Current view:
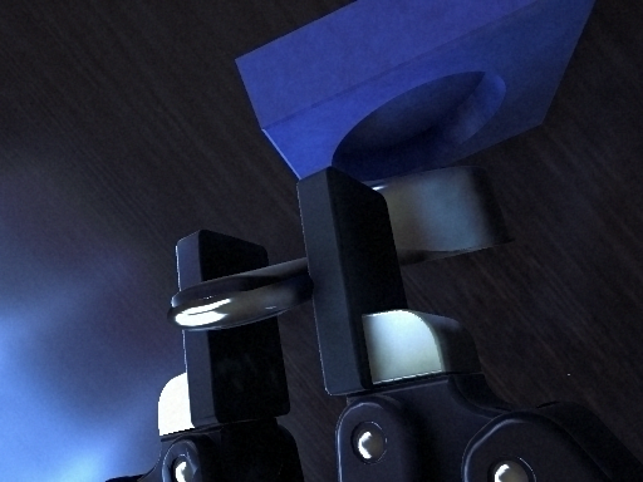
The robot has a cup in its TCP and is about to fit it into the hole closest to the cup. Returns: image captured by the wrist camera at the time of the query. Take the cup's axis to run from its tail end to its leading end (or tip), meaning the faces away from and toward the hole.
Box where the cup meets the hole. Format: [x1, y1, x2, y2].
[270, 20, 630, 380]
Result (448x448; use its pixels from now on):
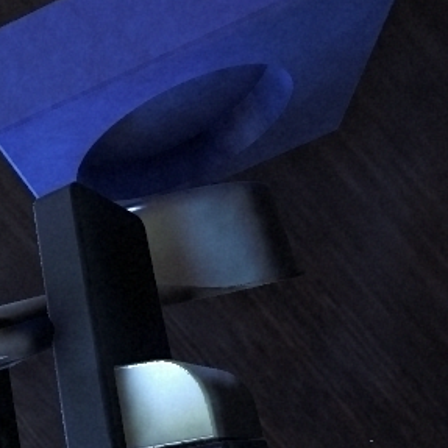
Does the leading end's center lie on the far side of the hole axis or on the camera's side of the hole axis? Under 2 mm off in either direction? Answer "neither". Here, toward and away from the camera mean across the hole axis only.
Far side
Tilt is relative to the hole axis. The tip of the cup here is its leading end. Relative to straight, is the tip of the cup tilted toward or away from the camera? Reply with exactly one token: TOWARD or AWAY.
TOWARD
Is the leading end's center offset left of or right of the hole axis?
Left
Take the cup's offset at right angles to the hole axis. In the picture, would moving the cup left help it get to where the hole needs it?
No
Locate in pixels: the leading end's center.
(165, 208)
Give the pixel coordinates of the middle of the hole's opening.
(183, 141)
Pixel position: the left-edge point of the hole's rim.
(81, 191)
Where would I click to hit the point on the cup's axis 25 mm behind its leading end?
(187, 301)
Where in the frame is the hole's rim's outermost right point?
(292, 87)
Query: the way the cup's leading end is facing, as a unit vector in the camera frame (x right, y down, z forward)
[-0.21, -0.98, 0.07]
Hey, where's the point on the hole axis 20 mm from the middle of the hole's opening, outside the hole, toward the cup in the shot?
(217, 212)
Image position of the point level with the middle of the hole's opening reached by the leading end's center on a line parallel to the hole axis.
(152, 178)
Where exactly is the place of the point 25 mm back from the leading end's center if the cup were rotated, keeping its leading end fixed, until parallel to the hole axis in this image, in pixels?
(205, 294)
